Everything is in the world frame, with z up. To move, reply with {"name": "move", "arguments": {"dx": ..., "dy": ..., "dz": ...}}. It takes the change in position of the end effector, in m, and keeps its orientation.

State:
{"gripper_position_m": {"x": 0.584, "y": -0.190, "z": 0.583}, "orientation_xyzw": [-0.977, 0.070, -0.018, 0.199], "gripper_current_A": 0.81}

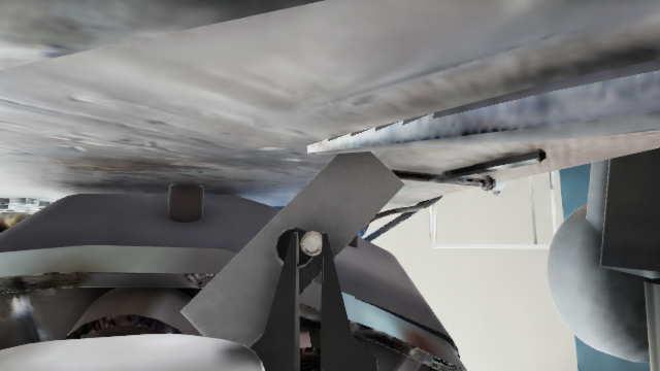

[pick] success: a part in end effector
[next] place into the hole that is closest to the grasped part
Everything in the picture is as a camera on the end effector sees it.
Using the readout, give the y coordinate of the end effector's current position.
-0.190
